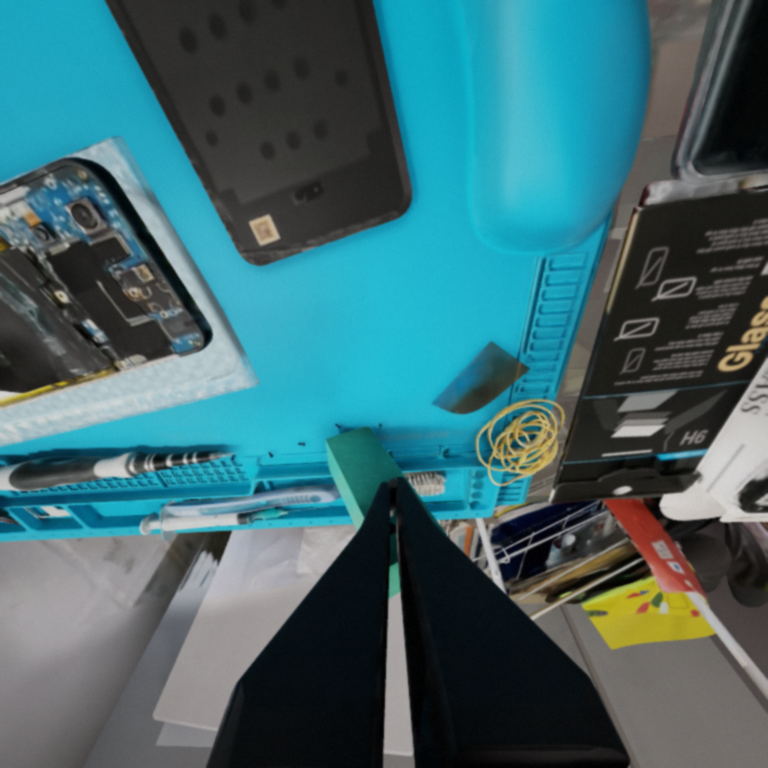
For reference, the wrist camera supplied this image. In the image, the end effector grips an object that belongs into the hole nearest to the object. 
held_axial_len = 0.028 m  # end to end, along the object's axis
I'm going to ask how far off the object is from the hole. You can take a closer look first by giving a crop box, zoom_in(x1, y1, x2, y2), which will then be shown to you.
zoom_in(350, 440, 460, 550)
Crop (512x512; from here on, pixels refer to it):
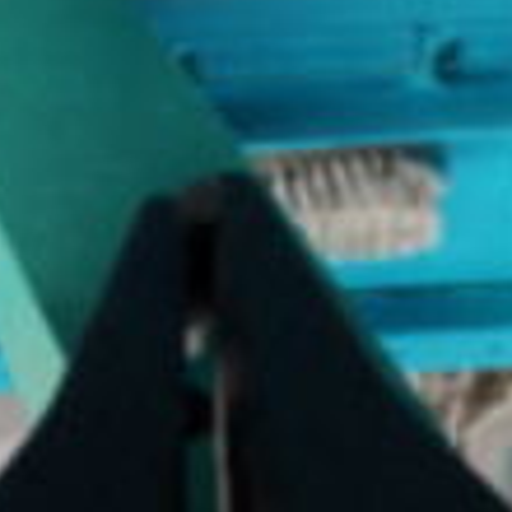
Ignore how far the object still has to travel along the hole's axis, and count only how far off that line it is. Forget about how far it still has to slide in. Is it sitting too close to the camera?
No
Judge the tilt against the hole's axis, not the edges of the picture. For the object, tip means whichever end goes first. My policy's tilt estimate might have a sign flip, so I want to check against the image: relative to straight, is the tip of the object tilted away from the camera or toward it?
The tip is tilted away from the camera.
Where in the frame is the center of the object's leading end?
x=193, y=353
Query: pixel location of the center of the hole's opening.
x=189, y=412
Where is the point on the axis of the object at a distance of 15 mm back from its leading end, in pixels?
x=198, y=275
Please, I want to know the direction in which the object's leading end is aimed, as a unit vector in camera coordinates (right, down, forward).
[-0.01, 0.74, 0.67]
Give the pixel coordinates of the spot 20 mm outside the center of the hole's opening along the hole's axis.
x=193, y=273
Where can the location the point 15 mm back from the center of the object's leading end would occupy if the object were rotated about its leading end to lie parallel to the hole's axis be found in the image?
x=196, y=246
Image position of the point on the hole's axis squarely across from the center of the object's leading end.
x=190, y=379
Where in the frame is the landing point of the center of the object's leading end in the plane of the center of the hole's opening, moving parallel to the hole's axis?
x=192, y=386
